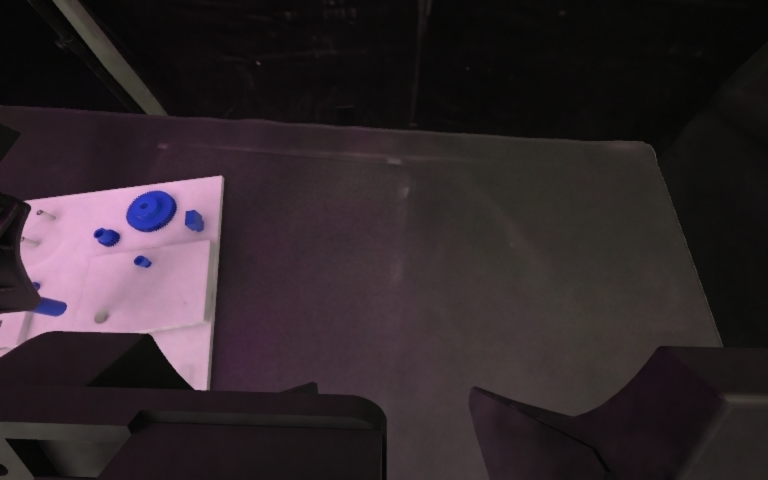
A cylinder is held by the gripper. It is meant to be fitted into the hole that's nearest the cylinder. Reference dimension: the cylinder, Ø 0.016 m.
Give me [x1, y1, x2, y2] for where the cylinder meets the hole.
[40, 230, 160, 350]
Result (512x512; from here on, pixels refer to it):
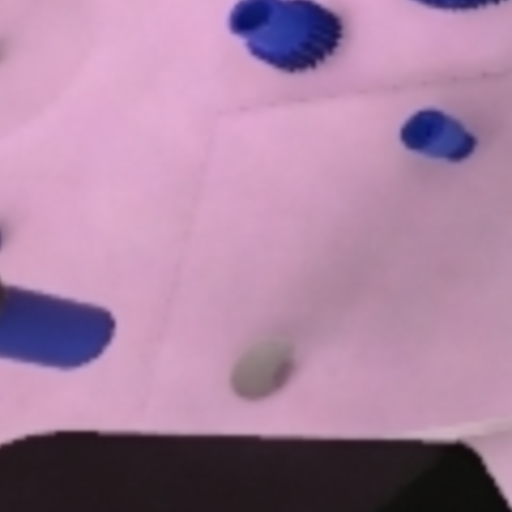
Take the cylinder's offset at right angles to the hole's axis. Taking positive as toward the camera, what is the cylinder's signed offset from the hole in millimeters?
-11 mm
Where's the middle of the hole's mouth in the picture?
(263, 367)
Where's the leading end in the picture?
(80, 337)
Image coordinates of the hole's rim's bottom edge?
(245, 398)
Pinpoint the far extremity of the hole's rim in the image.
(235, 361)
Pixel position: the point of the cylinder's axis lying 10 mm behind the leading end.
(42, 329)
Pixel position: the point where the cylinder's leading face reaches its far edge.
(49, 331)
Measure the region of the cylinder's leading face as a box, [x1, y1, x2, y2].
[43, 305, 116, 369]
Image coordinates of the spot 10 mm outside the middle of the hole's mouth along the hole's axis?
(231, 361)
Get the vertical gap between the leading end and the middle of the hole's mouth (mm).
40
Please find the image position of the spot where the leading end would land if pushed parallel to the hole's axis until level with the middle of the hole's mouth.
(223, 366)
